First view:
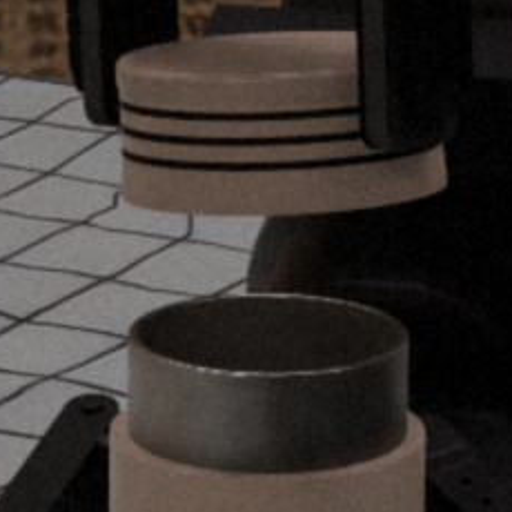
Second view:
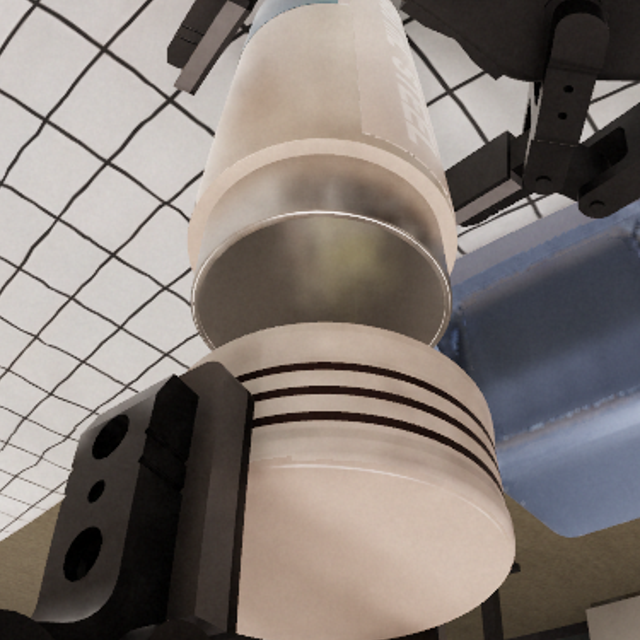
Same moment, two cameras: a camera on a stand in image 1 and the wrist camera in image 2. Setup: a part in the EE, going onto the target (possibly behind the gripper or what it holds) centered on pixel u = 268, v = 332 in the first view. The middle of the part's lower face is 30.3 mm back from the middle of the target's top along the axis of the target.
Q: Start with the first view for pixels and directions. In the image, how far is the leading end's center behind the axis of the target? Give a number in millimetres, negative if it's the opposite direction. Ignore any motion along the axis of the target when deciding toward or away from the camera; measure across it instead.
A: -5

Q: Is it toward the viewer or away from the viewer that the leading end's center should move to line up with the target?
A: Away

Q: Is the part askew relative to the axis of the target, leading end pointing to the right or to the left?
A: Right

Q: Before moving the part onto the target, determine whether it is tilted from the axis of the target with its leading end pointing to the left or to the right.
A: Right

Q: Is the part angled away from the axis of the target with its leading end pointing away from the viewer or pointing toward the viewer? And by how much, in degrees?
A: 7 degrees toward

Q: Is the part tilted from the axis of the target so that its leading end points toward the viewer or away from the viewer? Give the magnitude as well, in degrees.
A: 7 degrees toward
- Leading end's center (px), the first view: (284, 189)
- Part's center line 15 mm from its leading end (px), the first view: (280, 112)
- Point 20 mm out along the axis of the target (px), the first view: (269, 233)
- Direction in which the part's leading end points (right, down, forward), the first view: [0.04, 0.99, 0.16]
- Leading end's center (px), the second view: (325, 452)
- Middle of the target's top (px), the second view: (321, 315)
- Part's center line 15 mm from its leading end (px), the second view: (325, 519)
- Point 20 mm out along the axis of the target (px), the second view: (320, 390)
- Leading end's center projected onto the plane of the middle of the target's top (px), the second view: (325, 333)
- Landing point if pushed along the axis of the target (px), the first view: (283, 339)
